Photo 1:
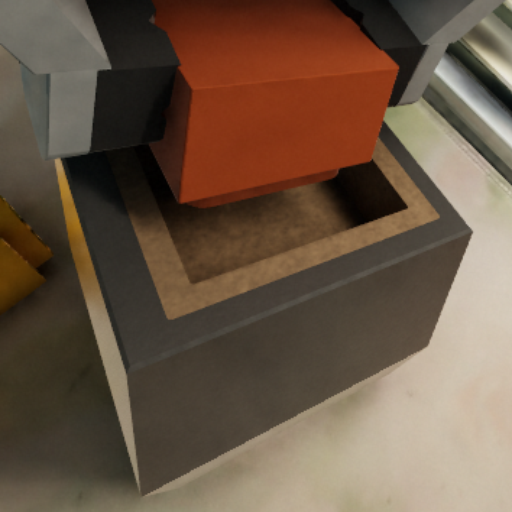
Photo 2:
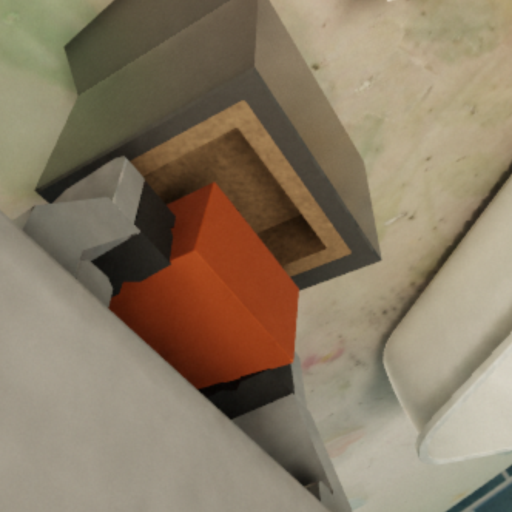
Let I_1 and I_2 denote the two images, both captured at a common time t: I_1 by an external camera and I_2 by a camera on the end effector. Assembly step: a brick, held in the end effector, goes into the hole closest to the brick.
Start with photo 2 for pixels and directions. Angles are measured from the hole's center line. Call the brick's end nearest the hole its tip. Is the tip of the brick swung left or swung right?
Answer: It's swung right.
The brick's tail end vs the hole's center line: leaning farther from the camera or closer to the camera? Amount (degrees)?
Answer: closer, 3.1°
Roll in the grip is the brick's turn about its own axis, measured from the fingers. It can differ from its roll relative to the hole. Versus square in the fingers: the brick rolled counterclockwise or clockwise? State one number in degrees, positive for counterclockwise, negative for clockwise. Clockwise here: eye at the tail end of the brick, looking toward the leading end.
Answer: +0.1
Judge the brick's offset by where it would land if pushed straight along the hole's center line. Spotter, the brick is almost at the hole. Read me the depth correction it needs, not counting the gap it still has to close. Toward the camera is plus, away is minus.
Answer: +5 mm
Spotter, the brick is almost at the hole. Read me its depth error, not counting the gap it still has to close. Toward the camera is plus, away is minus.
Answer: -5 mm
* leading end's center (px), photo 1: (241, 144)
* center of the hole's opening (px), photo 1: (267, 165)
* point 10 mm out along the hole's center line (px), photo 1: (271, 122)
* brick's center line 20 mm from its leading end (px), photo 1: (257, 44)
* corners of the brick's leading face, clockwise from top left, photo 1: (134, 110), (280, 92), (345, 177), (187, 214)
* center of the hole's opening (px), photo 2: (212, 227)
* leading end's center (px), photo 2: (201, 249)
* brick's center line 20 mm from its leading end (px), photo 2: (182, 319)
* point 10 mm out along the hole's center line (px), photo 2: (208, 261)
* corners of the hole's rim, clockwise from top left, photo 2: (89, 204), (237, 127), (327, 248), (193, 300)
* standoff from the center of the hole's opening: 2 mm
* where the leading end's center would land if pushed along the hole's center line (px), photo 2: (202, 243)
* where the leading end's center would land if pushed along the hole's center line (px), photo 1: (240, 152)
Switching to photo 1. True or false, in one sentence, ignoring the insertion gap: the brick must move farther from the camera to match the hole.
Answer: False, it must not move farther from the camera.
